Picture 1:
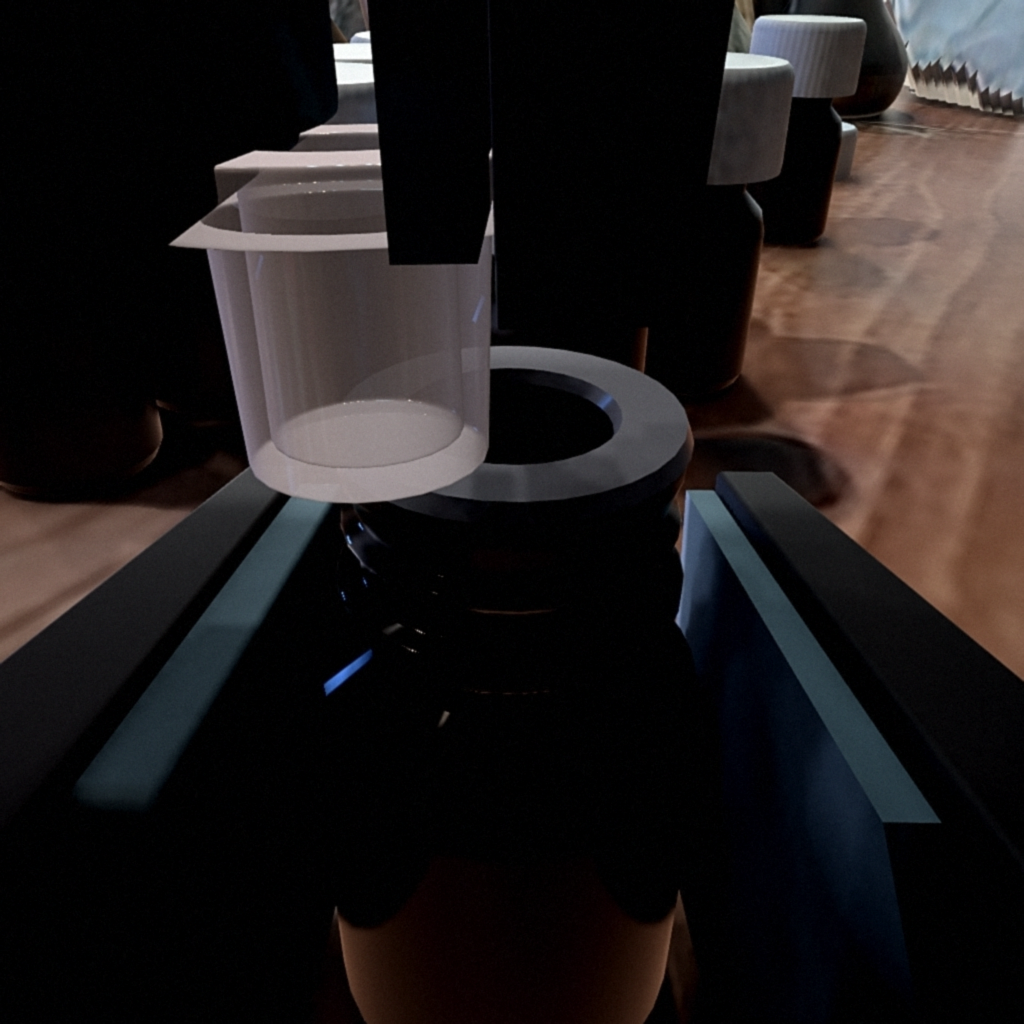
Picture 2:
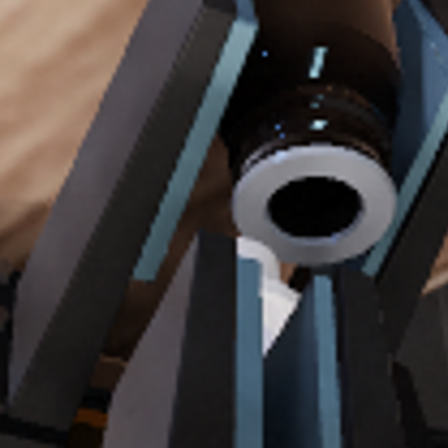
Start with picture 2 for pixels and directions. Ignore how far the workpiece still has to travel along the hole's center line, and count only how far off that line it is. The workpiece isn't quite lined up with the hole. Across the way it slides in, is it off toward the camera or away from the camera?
away

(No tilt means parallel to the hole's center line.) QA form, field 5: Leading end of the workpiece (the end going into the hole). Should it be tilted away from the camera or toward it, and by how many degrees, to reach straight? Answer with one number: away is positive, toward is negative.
-5°

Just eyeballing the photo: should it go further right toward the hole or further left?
It should go further right.

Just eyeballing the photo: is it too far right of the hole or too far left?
It's too far left.

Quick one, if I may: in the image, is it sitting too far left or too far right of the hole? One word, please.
left
